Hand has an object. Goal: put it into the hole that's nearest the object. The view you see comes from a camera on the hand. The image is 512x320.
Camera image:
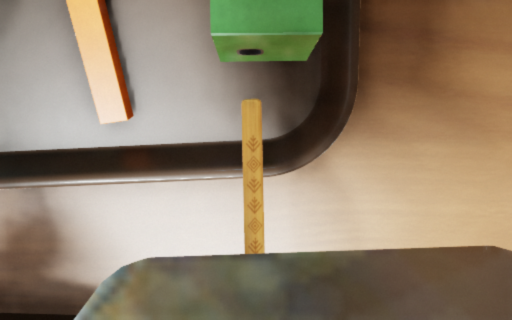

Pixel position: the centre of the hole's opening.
(250, 52)
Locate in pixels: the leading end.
(251, 99)
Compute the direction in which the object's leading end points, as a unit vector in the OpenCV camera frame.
[-0.02, -1.00, 0.00]
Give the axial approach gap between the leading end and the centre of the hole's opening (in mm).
17
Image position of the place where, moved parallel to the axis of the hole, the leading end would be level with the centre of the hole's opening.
(250, 49)
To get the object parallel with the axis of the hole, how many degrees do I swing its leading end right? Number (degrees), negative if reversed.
0
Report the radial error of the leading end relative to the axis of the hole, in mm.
3
